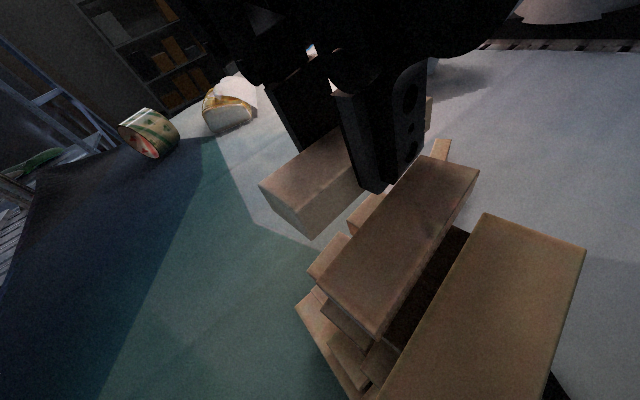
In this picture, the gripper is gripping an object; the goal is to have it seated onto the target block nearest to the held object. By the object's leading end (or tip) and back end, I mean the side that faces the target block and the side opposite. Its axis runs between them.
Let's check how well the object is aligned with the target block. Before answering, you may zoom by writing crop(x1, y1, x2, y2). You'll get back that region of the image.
crop(220, 50, 570, 400)
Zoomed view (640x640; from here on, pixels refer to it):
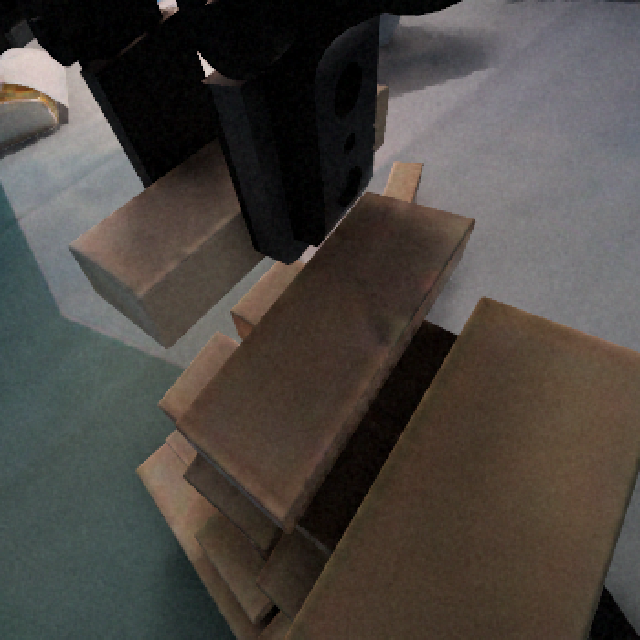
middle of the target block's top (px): (335, 314)
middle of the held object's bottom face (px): (249, 214)
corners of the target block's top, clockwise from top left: (365, 187), (480, 217), (284, 529), (169, 424)
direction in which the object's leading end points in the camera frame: [0.26, 0.69, 0.68]
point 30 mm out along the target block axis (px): (338, 202)
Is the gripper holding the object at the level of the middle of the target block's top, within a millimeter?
no
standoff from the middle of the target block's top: 10.2 mm
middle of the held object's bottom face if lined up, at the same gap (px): (336, 283)
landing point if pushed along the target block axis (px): (255, 244)
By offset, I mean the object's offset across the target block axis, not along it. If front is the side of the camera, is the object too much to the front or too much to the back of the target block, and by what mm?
Too much to the back, 22.4 mm.
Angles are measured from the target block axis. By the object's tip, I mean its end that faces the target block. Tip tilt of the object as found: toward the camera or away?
As found, the tip is tilted 4.8° toward the camera.
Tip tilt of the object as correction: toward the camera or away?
As correction, the tip should be tilted 4.8° away from the camera.
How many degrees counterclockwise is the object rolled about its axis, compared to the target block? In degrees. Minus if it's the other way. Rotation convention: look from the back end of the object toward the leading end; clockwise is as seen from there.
-2.4
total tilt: 4.8°
